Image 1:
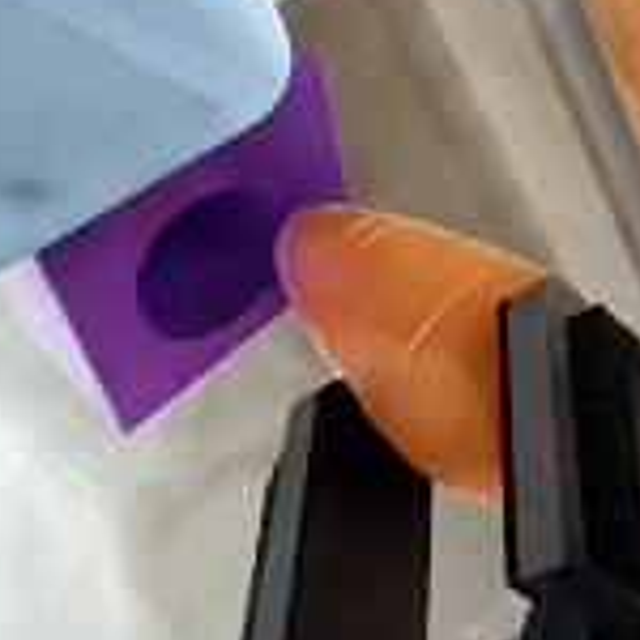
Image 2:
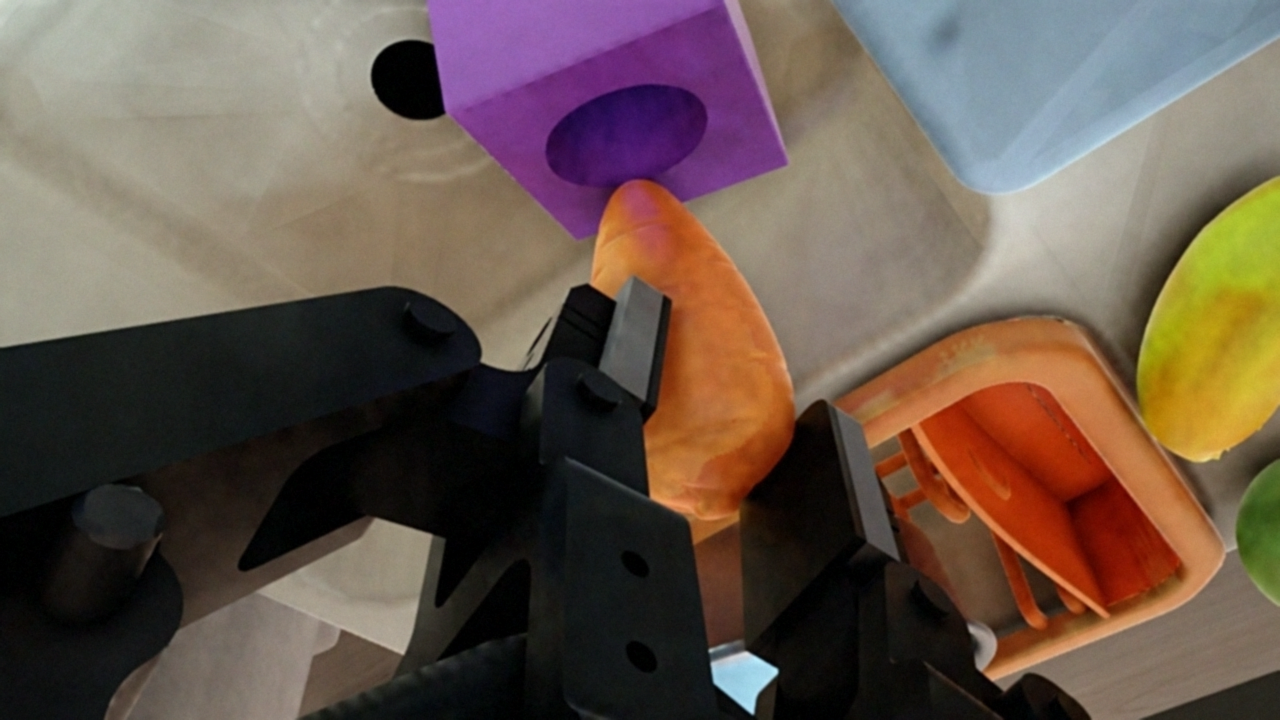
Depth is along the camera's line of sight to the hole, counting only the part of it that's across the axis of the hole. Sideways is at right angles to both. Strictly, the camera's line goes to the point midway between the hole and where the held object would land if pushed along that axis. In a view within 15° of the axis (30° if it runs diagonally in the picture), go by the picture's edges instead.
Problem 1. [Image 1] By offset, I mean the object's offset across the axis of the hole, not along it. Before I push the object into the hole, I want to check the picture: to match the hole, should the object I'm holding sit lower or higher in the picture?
lower
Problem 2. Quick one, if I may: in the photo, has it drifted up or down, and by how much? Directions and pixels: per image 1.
Up, 11.1 mm
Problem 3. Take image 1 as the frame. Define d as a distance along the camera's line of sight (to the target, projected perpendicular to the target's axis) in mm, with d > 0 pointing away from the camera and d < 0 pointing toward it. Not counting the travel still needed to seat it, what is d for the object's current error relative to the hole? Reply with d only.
8.5
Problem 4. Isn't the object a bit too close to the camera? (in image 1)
No
